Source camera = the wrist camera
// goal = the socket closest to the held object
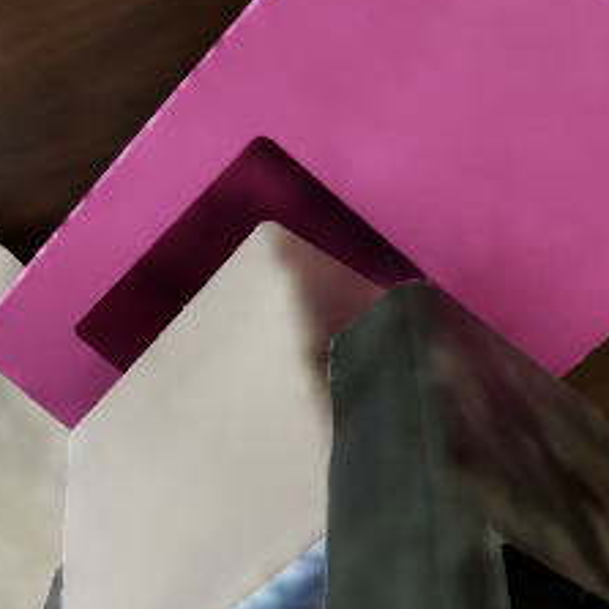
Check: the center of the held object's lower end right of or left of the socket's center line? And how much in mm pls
2 mm right
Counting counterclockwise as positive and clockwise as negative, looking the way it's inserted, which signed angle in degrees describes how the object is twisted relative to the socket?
2.0°
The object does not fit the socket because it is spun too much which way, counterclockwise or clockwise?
counterclockwise
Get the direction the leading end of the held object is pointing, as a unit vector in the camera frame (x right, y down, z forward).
[-0.14, -0.39, 0.91]
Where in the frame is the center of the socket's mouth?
(281, 342)
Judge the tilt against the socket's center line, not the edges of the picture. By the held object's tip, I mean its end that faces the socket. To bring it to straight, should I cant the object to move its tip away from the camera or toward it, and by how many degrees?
Tip away from the camera, 5.5°
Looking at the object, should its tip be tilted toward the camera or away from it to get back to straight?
away
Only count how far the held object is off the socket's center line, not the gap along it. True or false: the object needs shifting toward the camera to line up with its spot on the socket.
True
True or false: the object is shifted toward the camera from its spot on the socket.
False
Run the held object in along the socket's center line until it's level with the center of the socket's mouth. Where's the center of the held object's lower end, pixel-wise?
(300, 357)
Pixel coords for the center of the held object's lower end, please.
(292, 400)
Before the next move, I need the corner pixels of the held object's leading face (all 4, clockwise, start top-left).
(262, 209), (504, 358), (312, 532), (66, 431)
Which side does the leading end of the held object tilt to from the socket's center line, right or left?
Left
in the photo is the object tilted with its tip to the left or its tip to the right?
left
